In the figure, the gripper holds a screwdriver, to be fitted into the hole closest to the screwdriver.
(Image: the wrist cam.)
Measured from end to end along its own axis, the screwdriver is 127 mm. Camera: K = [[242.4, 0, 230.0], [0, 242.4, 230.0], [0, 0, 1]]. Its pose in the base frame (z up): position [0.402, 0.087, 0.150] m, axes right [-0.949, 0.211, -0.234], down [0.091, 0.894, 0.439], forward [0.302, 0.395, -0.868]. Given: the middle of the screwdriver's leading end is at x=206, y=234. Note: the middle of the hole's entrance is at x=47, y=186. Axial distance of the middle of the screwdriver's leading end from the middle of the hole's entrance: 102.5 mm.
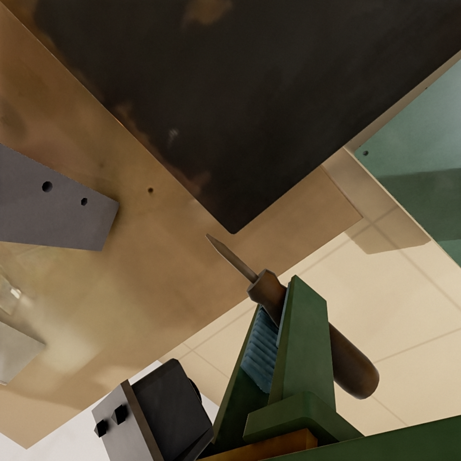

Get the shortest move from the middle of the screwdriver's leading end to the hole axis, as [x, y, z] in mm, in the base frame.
[-1.0, -2.0, 7.0]

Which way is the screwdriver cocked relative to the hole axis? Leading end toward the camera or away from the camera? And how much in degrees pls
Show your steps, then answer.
If it were straight, the screwdriver would be seen about 79° from end-on
It's seen about 83° from end-on
Its tail end leans 83 - 79 = 4° away from the camera, so its leading end points toward the camera
=> 4° toward

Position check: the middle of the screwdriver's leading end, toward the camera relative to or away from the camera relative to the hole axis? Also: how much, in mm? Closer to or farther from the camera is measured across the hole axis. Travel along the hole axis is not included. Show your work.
Leading end at x=206, y=234, hole at x=47, y=186
Gap along the axis ≈ 102.5 mm
Pushed straight in, it lands at x=57, y=187
Its miss has a component of 9.6 px away from the camera
Scale that way ≈ 1.35 px/mm
Offset = 9.6 / 1.35 = 7.1 mm
=> 7.1 mm away

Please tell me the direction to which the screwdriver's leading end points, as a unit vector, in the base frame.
[0.66, -0.73, -0.18]

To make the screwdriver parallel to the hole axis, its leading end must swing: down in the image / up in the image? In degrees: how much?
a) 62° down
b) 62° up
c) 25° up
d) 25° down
d

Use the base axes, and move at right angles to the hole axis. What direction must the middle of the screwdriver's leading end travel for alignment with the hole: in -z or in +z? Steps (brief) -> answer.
Move down in the image ≈ 1.8 mm, along [0.36, 0.77, 0.53]
Move away from the camera ≈ -7.1 mm, along [0.23, 0.48, -0.85]
z: 1.8 × 0.53 + -7.1 × -0.85 = 7.0 mm
=> +z

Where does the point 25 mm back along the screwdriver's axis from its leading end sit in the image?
x=237, y=262

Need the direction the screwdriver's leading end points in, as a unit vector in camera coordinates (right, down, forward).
[-0.74, -0.67, 0.06]

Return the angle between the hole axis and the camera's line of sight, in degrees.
46
